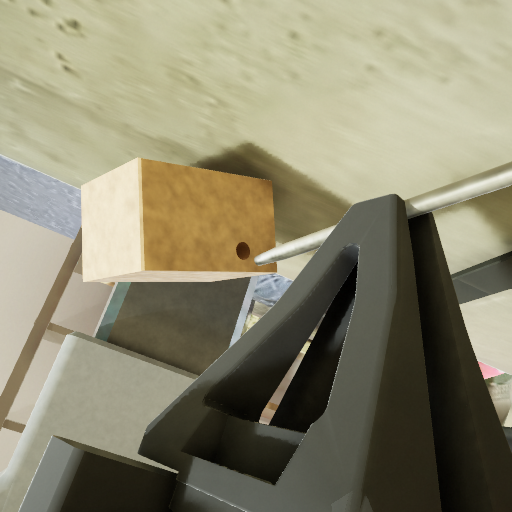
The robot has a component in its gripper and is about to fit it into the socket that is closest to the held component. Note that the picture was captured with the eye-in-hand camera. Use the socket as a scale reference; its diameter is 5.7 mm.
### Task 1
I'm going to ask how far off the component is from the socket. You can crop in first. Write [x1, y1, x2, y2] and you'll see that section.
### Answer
[210, 180, 340, 310]
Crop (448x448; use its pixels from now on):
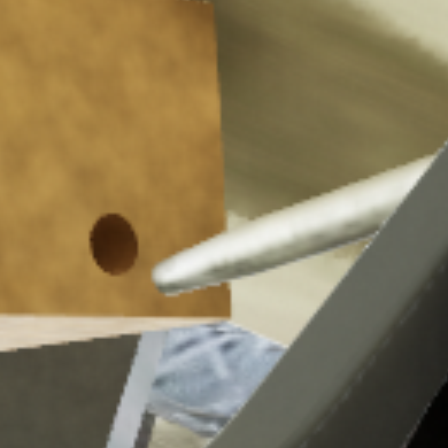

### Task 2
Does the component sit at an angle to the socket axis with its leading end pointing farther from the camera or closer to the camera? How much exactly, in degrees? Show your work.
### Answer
Leading end at (166, 278)
20 mm back along its center line: (317, 225)
If it were straight, that would be at (325, 252)
The difference has a component of 2.1 px closer to the camera
At about 8.05 px/mm, that's 2.1 / 8.05 = 0.3 mm
Its back end leans asin(0.3 / 20) = 1° that way, so its leading end points farther from the camera
Answer: 1° farther

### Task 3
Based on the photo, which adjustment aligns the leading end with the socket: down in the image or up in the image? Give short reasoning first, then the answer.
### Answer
Leading end at (166, 278), socket at (114, 244)
Gap along the axis ≈ 1.9 mm
Pushed straight in, it lands at (152, 280)
Its miss has a component of 42.1 px down in the image
Scale that way ≈ 10.86 px/mm
Offset = 42.1 / 10.86 = 3.9 mm
Answer: Up

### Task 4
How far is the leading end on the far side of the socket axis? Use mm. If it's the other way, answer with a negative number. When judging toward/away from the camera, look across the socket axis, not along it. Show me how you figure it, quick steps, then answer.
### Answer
Leading end at (166, 278), socket at (114, 244)
Gap along the axis ≈ 1.9 mm
Pushed straight in, it lands at (152, 280)
Its miss has a component of 31.4 px farther from the camera
Scale that way ≈ 8.1 px/mm
Offset = 31.4 / 8.1 = 3.9 mm
Answer: 3.9

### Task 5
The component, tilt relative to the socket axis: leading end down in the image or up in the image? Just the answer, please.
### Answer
Down

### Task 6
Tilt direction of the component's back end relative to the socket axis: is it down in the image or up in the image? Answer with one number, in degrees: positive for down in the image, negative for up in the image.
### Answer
-7

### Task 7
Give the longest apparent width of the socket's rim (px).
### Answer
63

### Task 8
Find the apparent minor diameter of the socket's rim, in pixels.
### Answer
47

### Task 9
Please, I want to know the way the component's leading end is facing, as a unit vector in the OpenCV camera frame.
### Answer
[-0.63, 0.23, 0.74]

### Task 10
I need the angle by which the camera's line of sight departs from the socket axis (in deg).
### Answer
41

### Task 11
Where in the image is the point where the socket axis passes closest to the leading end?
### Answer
(127, 241)

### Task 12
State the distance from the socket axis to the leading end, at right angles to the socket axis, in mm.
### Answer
5.5
